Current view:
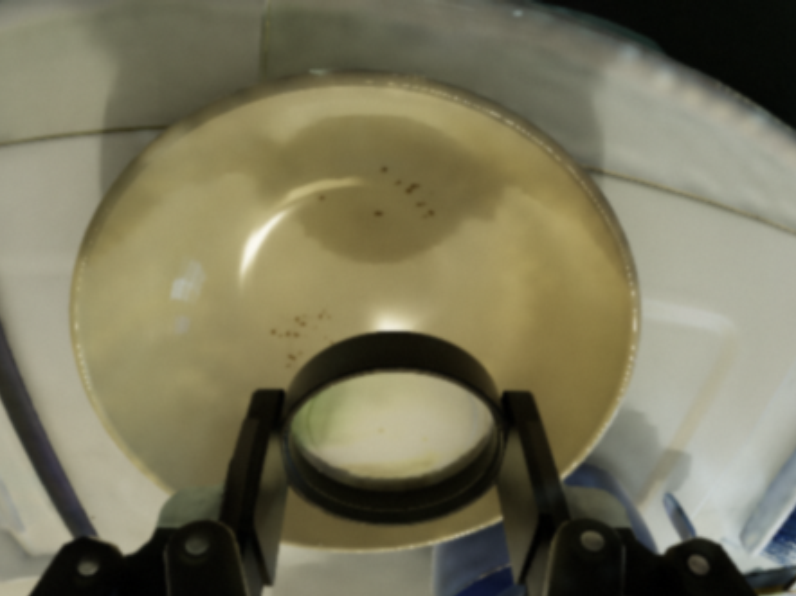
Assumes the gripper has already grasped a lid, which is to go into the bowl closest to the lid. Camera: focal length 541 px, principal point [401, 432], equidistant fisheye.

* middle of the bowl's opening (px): [352, 384]
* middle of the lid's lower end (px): [392, 419]
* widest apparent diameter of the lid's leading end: 217 px
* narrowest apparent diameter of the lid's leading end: 159 px
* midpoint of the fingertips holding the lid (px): [392, 412]
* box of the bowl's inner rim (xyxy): [81, 85, 630, 547]
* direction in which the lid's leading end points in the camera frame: [-0.04, -0.71, 0.71]
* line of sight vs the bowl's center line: 38.4 degrees
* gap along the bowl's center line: 10.5 mm
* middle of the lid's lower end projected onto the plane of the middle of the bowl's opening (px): [390, 390]

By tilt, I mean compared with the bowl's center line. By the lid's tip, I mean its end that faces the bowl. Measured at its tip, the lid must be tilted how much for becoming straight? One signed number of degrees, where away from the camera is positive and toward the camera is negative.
+1.5°

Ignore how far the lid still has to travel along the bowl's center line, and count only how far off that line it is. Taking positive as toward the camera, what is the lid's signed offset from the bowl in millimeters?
-2.0 mm

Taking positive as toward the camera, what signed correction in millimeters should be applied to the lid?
+2.0 mm
